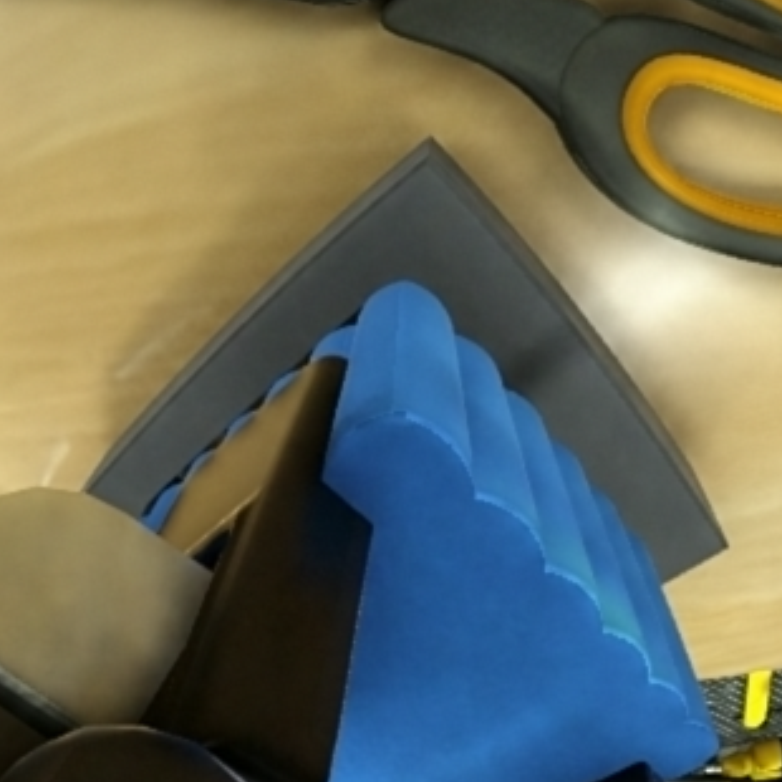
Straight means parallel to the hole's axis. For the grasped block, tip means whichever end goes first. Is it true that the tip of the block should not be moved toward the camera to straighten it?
No
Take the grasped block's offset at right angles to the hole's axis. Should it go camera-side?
No.
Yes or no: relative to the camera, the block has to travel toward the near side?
No
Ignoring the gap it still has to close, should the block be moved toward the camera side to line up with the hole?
No
